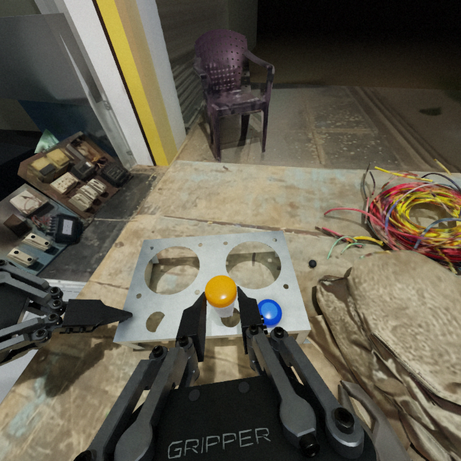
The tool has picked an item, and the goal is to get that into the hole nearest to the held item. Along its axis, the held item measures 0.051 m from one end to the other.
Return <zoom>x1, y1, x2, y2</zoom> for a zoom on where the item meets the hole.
<zoom>180, 270, 280, 370</zoom>
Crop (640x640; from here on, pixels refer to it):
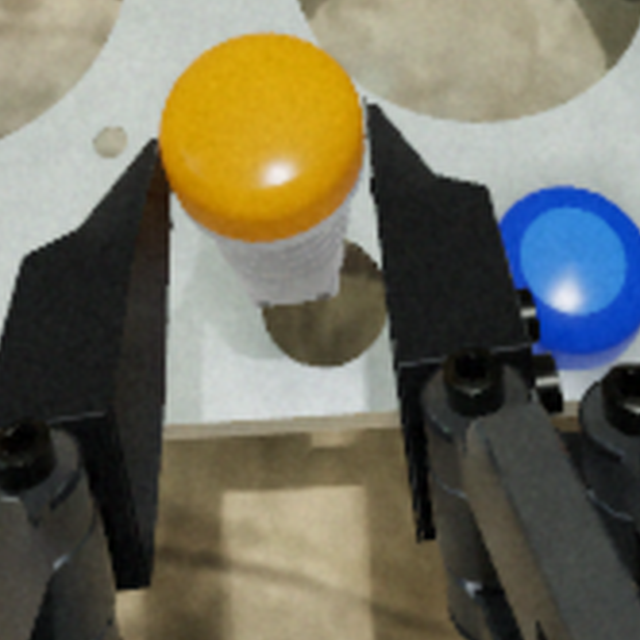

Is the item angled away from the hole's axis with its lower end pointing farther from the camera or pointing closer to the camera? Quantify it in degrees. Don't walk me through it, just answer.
5° closer

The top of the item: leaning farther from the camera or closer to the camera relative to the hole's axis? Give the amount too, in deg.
5° farther

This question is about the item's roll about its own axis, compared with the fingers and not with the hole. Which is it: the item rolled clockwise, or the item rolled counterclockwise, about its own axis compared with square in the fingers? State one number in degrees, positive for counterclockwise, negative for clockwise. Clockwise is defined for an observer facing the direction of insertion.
-2

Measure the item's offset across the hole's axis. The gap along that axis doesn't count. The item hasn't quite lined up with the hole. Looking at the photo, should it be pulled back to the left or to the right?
It should be pulled back to the right.

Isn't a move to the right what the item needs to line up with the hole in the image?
Yes

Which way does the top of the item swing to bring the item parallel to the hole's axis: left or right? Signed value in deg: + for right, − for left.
+1

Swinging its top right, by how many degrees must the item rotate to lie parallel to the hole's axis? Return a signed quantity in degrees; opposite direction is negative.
+1
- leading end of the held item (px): (292, 270)
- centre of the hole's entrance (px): (324, 299)
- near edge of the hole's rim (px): (336, 367)
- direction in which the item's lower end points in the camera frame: [0.08, 0.71, 0.70]
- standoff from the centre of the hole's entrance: 18 mm
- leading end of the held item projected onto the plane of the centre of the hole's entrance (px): (300, 307)
